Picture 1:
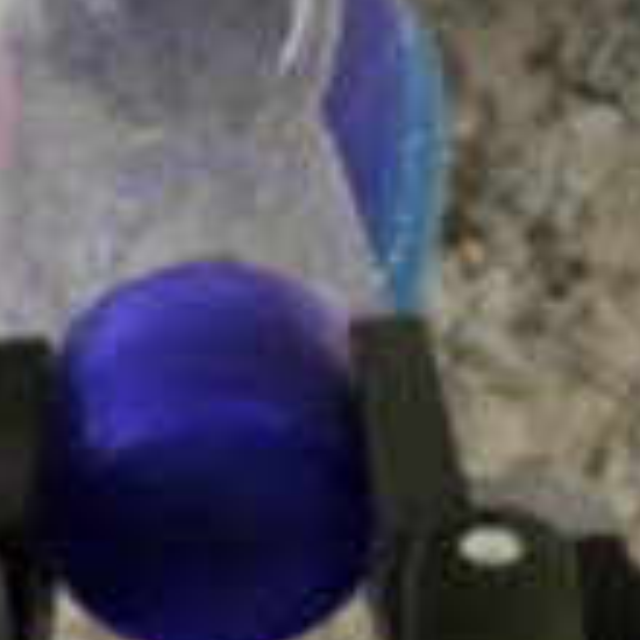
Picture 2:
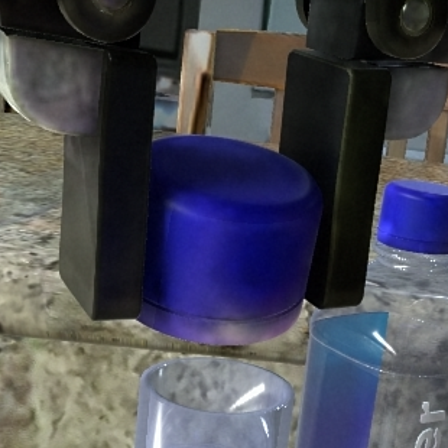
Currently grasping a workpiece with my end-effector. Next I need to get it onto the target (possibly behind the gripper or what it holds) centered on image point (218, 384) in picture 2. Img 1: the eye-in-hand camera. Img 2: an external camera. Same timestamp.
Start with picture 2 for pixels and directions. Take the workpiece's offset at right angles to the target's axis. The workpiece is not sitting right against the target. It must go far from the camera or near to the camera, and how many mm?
Near to the camera, by 1 mm.

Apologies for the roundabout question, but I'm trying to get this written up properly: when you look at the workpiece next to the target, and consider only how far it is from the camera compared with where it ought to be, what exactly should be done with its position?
Move it closer to the camera

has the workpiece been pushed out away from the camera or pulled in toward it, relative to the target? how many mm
pushed out away from the camera, 1 mm

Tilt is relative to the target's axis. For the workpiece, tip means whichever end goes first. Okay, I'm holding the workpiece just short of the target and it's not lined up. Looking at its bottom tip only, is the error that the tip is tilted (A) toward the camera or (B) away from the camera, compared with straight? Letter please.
B

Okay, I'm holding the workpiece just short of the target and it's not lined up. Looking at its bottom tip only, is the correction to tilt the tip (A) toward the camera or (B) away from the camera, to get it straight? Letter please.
A

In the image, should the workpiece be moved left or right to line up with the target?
Right

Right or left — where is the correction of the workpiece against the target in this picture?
Right

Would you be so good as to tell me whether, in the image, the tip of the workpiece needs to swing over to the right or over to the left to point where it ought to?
It needs to swing 4° over to the right.

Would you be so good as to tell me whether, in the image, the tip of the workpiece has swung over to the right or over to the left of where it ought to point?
It has swung 4° over to the left.

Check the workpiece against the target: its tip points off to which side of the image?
Left
